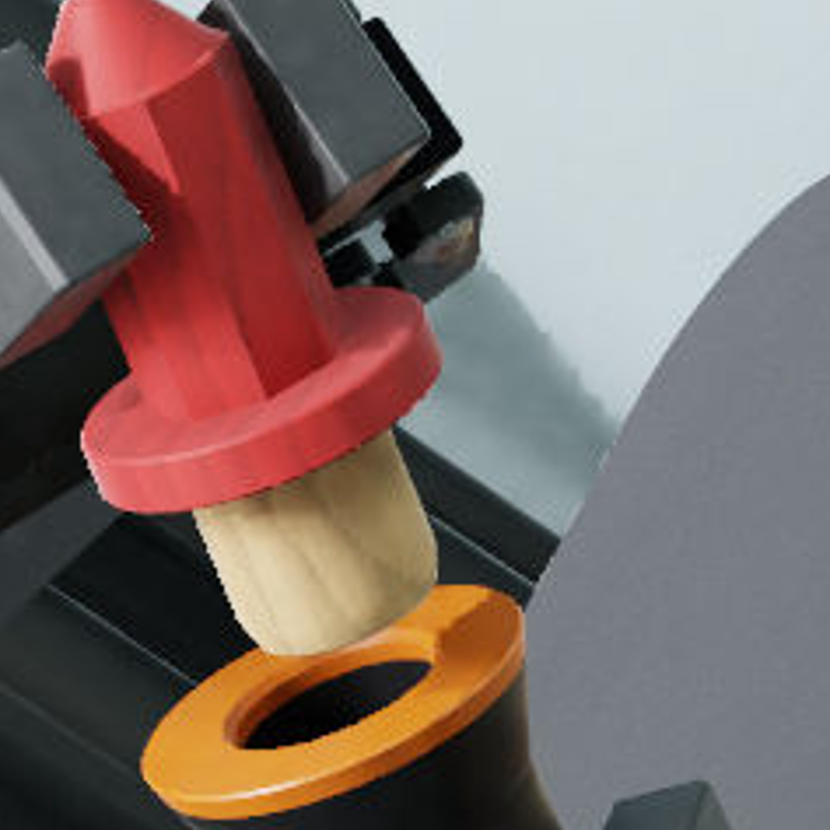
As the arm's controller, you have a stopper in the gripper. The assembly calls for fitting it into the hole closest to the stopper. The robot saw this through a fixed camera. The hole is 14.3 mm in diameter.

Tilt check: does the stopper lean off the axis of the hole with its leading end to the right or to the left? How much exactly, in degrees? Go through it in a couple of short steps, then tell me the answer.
Leading end at (349, 611)
30 mm back along its center line: (181, 206)
If it were straight, that would be at (173, 209)
The difference has a component of 8.6 px to the right
At about 15.58 px/mm, that's 8.6 / 15.58 = 0.6 mm
Its back end leans asin(0.6 / 30) = 1° that way, so its leading end points to the left
So: Left, 1 deg
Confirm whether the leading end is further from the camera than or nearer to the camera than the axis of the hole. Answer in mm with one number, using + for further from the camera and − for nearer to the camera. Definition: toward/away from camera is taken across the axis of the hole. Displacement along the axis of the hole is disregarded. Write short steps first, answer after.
Leading end at (349, 611), hole at (330, 688)
Gap along the axis ≈ 7.1 mm
Pushed straight in, it lands at (390, 703)
Its miss has a component of 37.3 px nearer to the camera
Scale that way ≈ 5.31 px/mm
Offset = 37.3 / 5.31 = 7.0 mm
So: -7.0
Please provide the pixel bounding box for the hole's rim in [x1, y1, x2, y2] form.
[230, 632, 431, 745]
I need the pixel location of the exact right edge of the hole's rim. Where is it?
(432, 643)
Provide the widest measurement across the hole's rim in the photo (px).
218 px
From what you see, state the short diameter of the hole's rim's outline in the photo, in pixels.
76 px
